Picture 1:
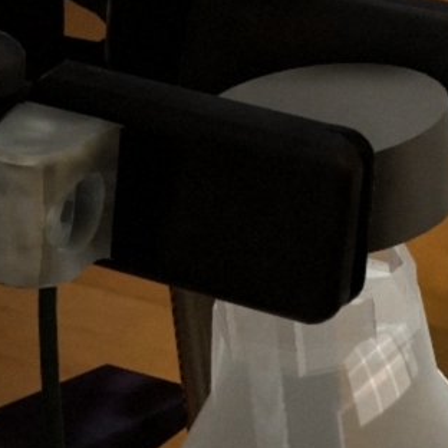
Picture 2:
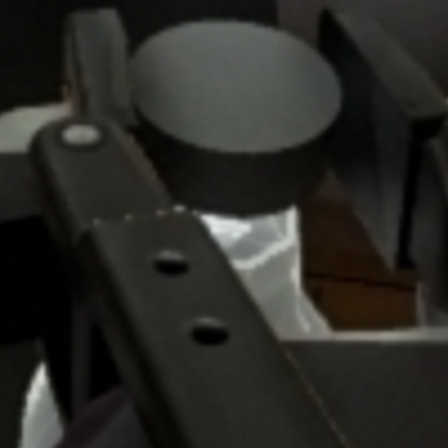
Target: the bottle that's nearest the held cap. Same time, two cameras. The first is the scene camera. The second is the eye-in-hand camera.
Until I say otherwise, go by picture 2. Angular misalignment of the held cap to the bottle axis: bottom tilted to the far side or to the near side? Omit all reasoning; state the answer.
far side
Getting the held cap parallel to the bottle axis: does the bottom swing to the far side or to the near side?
near side
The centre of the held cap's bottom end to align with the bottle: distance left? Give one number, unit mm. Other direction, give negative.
0.3
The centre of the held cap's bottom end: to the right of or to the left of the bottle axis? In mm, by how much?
right, 0.3 mm
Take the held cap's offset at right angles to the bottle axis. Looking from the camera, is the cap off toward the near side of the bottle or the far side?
Far side
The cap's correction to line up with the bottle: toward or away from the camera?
Toward
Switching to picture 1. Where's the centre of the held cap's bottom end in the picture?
(333, 204)
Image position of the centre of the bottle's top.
(313, 263)
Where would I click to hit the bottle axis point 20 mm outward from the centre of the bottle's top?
(298, 110)
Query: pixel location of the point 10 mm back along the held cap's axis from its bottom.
(323, 126)
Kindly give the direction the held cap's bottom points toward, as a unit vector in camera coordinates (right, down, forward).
[0.06, 0.91, 0.41]
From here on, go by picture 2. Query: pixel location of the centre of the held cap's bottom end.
(224, 146)
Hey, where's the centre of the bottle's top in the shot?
(216, 209)
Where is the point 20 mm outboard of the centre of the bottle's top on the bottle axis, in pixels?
(227, 100)
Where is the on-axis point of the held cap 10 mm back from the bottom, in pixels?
(230, 92)
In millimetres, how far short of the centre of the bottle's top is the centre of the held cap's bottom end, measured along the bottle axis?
8.8 mm
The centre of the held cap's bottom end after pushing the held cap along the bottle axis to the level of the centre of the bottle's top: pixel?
(220, 191)
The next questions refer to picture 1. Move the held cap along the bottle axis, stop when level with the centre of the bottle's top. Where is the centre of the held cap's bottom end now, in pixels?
(339, 270)
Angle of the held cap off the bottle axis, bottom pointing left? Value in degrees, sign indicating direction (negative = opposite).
-2.0
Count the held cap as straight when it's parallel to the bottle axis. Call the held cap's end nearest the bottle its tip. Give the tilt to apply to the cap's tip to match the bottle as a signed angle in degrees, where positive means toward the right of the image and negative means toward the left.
-2.0°
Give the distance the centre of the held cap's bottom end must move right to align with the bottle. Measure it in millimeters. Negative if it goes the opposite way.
-3.0
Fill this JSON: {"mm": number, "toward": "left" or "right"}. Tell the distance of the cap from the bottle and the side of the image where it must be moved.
{"mm": 3.0, "toward": "left"}
